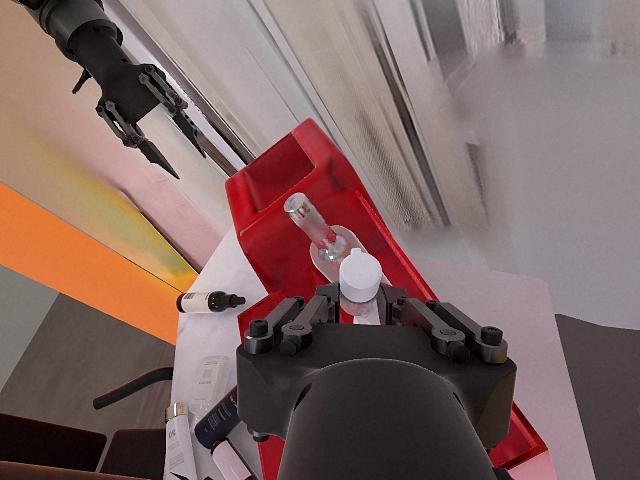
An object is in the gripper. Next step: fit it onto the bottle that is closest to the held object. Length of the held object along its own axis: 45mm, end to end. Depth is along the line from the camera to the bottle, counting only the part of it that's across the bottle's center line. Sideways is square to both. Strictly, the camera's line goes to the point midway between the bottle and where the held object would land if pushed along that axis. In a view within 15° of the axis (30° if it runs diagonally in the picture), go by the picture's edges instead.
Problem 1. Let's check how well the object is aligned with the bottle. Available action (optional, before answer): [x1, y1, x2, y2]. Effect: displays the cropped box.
[270, 220, 400, 350]
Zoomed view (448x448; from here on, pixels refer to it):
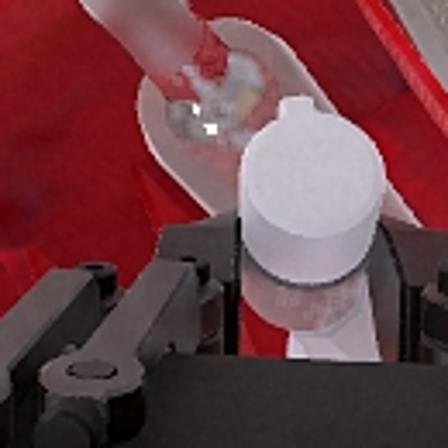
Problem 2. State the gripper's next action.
Tilt the object's upper end 16.4° left and 22.9° away from the camera, pivoting on its leading end. Then push it straight on.
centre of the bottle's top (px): [320, 293]
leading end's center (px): [300, 271]
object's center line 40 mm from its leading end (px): [311, 183]
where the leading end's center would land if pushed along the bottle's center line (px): [319, 291]
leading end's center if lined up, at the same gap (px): [301, 273]
